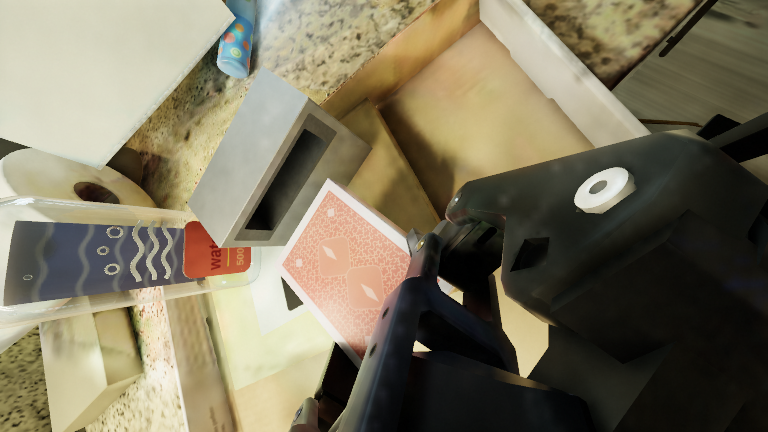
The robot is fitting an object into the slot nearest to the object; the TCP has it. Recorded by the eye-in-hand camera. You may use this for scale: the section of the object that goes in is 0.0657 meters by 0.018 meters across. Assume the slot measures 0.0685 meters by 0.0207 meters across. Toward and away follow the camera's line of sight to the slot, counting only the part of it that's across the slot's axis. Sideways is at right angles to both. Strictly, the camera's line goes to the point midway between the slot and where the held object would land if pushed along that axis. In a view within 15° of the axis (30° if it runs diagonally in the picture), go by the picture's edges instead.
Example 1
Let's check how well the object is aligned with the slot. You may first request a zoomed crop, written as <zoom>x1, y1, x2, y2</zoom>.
<zoom>190, 100, 430, 340</zoom>
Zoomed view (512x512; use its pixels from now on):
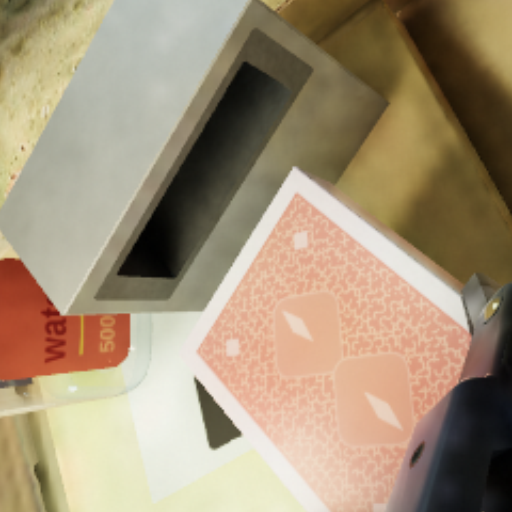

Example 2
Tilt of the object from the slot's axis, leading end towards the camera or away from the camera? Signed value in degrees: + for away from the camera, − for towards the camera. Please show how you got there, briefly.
If it were straight, the object would be seen about 57° from end-on
It's seen about 53° from end-on
Its tail end leans 57 - 53 = 4° towards the camera, so its leading end points away from the camera
Final answer: 4

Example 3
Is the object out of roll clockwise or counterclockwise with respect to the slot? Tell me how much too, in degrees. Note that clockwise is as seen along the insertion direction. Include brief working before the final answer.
Across its leading end, its midline runs from (198, 353) to (312, 173)
Matched to the slot, that would run from (201, 353) to (310, 172)
So it's rolled about 2° clockwise
Final answer: Clockwise, 2°

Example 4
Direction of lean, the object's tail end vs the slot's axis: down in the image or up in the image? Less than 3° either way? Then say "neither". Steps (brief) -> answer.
Leading end at (254, 265)
50 mm back along its center line: (368, 374)
If it were straight, that would be at (368, 379)
The difference has a component of 3.5 px up in the image
At about 3.93 px/mm, that's 3.5 / 3.93 = 0.9 mm
Its tail end leans asin(0.9 / 50) = 1° that way, so its leading end points down in the image
Final answer: neither

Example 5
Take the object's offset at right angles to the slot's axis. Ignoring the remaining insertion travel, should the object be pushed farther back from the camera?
No.

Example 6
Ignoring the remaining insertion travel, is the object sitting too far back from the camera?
Yes.
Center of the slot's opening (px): (206, 180)
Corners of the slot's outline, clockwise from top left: (244, 60), (293, 90), (175, 278), (114, 275)
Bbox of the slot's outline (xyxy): [114, 60, 293, 278]
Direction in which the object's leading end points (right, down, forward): [-0.72, -0.55, 0.43]
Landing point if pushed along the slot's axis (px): (219, 230)
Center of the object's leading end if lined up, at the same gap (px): (244, 217)
